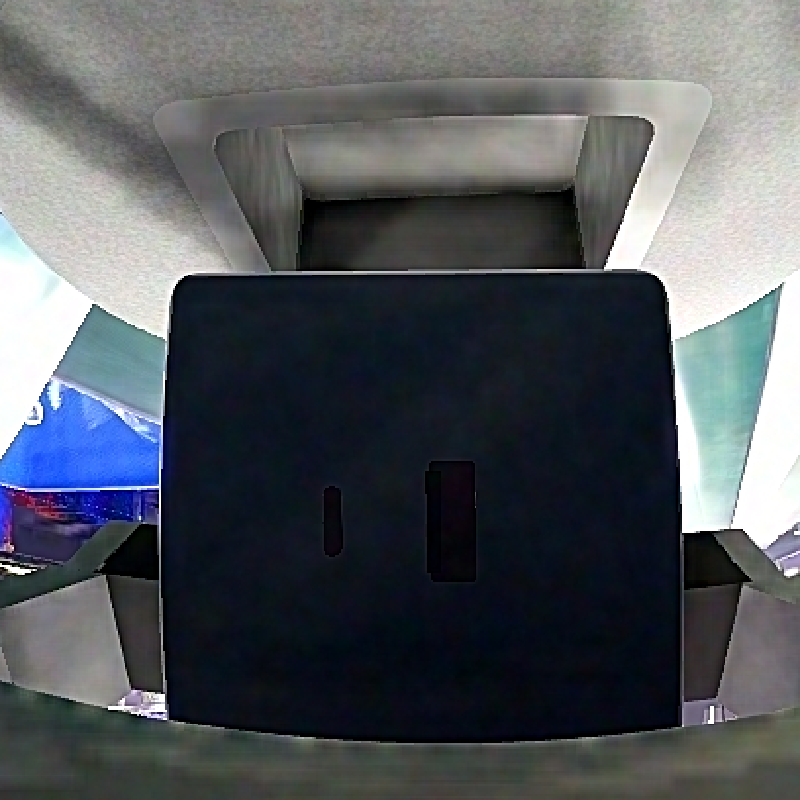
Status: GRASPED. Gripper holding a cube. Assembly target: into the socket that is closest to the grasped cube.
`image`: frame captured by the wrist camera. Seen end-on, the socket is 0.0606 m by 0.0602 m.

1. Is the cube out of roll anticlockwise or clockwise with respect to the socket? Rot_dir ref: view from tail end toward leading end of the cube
clockwise

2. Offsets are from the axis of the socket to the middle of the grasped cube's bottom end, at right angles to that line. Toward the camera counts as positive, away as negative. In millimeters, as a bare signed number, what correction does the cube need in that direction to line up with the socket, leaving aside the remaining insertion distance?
-4.4

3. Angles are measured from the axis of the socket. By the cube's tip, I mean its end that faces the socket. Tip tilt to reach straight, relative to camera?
11° away from the camera.

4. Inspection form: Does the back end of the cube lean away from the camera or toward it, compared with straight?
The back end leans 11° away from the camera.

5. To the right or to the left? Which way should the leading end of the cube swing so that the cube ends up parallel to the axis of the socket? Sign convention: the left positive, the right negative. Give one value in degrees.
1

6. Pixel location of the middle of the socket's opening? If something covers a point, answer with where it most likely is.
[438, 238]

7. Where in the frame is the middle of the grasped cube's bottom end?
[421, 317]

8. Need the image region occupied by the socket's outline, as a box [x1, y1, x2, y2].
[204, 114, 661, 320]

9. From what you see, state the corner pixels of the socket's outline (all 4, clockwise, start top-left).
[204, 131], [661, 114], [588, 309], [296, 320]

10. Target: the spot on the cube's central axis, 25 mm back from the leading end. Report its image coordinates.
[422, 489]

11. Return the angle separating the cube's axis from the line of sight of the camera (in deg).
77

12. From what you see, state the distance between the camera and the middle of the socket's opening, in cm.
11.2 cm

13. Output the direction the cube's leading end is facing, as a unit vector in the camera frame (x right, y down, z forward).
[-0.02, -0.96, 0.29]

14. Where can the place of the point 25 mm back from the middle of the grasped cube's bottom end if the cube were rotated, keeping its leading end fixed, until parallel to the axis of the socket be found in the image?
[425, 486]

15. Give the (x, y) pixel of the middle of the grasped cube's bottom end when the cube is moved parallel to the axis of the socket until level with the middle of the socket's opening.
[419, 224]
